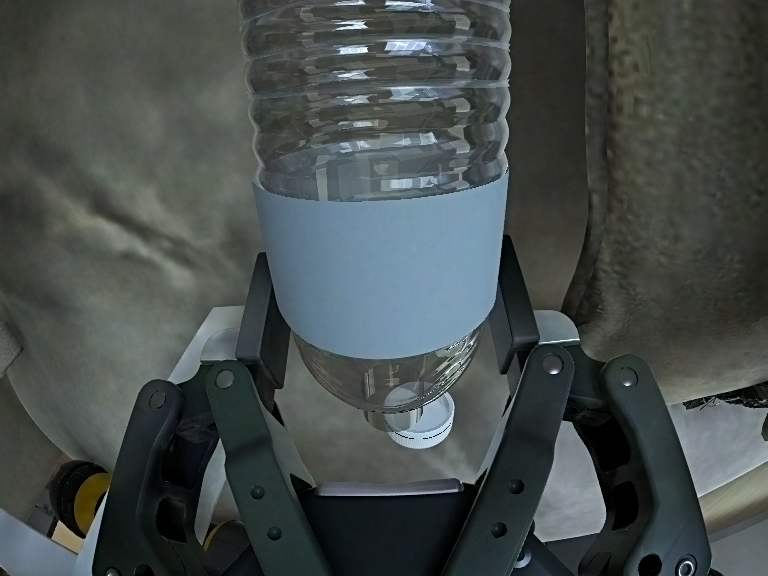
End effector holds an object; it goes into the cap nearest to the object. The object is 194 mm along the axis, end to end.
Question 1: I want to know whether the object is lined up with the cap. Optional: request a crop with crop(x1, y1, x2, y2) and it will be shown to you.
crop(240, 210, 550, 520)
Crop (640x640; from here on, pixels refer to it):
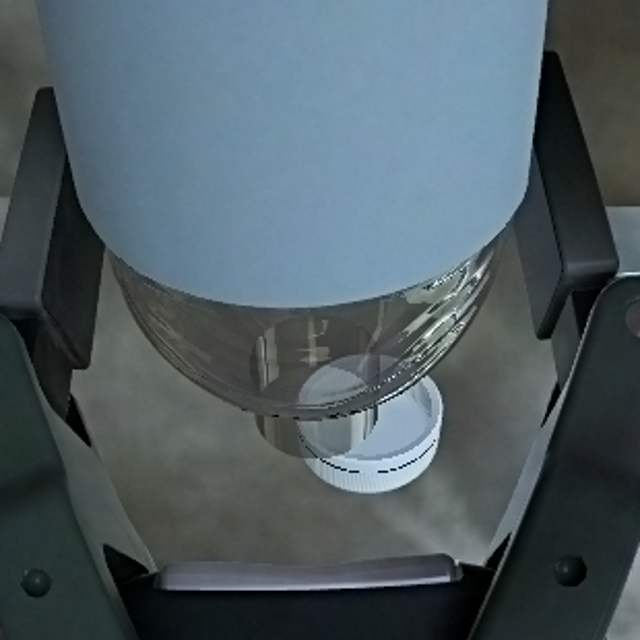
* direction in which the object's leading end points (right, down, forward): [0.05, 0.85, 0.53]
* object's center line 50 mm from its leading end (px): (305, 189)
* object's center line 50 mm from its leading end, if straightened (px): (304, 190)
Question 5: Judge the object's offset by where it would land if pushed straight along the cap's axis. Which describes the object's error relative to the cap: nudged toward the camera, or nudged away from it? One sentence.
It's nudged toward the camera.
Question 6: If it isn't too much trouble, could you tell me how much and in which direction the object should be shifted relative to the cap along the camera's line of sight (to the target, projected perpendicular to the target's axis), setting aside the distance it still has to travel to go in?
2 mm away from the camera
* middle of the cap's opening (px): (368, 404)
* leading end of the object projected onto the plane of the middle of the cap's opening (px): (316, 414)
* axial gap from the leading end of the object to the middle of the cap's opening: 0.001 m
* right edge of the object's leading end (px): (378, 409)
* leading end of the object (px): (316, 410)
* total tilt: 0.3 deg
